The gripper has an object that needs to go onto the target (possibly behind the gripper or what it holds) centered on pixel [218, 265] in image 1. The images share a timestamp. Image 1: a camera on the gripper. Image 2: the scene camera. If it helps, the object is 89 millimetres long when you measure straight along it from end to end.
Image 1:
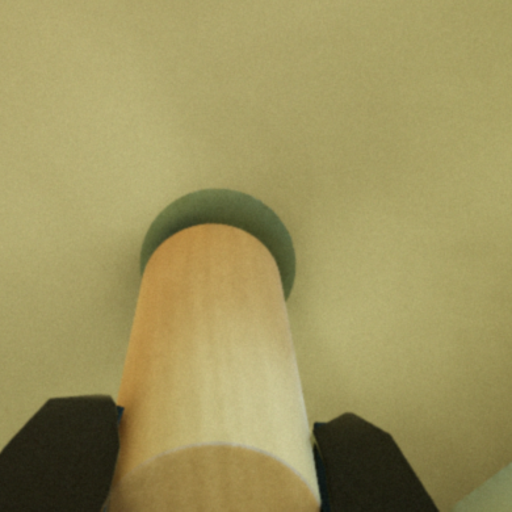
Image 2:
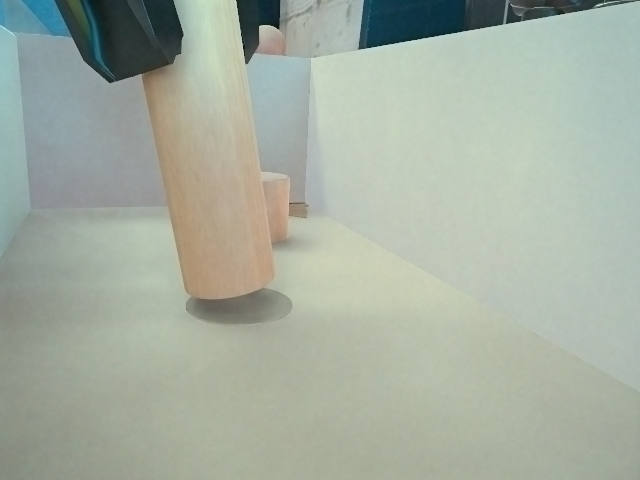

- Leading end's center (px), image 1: (212, 288)
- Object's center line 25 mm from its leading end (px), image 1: (211, 336)
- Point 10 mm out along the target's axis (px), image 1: (213, 275)
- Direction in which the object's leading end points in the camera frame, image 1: [-0.17, -0.27, 0.95]
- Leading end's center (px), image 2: (230, 281)
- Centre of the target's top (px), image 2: (239, 302)
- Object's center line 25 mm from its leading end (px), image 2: (217, 206)
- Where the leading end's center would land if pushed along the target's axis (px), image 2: (230, 300)
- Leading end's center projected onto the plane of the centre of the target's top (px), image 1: (215, 281)
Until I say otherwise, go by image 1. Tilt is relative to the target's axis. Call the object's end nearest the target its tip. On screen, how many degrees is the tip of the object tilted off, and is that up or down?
8°, up
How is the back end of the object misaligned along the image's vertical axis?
Tilted down
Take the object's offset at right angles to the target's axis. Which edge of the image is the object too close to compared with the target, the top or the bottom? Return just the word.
bottom
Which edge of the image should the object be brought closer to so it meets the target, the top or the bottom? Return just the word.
top
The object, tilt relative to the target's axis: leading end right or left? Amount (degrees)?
6° left
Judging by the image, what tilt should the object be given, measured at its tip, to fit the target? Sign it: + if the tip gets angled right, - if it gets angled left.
6°
